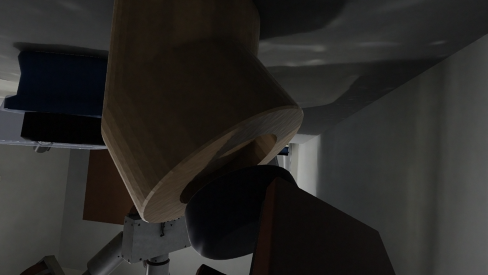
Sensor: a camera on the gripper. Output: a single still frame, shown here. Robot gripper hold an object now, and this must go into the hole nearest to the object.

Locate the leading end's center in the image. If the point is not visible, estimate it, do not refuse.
(240, 199)
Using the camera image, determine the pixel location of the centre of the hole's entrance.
(231, 170)
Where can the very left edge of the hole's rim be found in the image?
(182, 203)
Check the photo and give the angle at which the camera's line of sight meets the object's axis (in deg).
64°
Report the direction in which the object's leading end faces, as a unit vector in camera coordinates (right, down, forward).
[-0.33, -0.71, 0.63]
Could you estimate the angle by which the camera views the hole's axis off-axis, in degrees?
76°
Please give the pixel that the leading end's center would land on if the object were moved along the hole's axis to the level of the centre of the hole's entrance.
(225, 175)
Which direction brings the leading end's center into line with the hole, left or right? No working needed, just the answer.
right
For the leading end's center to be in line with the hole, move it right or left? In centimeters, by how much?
right, 0.24 cm
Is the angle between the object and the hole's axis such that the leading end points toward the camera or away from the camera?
away
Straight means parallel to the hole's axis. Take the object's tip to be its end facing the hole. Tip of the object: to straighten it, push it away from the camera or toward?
Toward
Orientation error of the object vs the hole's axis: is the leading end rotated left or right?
right
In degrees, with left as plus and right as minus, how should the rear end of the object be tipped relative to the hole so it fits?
-12°
